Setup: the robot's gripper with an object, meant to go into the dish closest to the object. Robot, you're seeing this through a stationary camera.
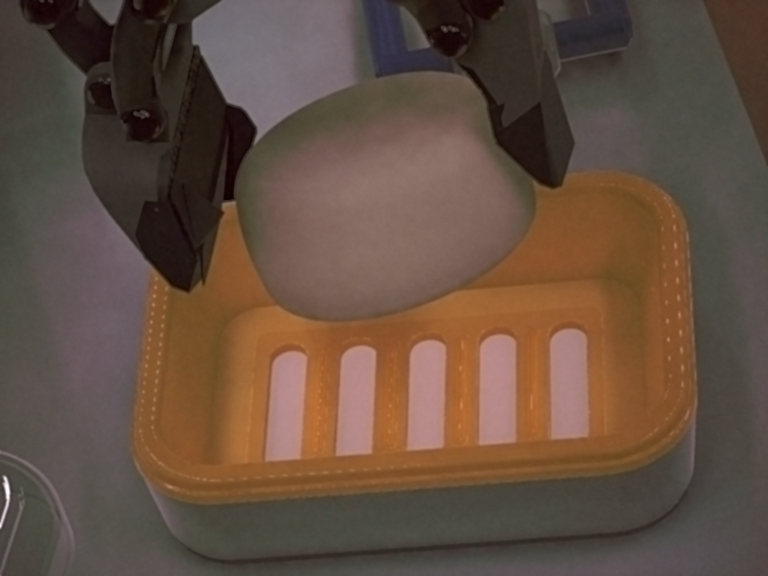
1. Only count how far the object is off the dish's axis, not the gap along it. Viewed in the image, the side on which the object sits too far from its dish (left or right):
Right
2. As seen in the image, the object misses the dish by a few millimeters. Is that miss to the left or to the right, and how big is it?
To the right, 2 mm
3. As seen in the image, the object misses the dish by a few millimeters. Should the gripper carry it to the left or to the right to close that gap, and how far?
To the left, 2 mm
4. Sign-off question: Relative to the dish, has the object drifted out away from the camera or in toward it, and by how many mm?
Out away from the camera, 4 mm
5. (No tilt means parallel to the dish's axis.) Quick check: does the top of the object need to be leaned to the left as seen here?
No.
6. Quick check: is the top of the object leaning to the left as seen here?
Yes.
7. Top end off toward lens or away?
away
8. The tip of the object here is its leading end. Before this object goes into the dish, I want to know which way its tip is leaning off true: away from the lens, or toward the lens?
Toward the lens
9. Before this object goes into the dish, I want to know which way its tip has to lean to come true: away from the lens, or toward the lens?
Away from the lens
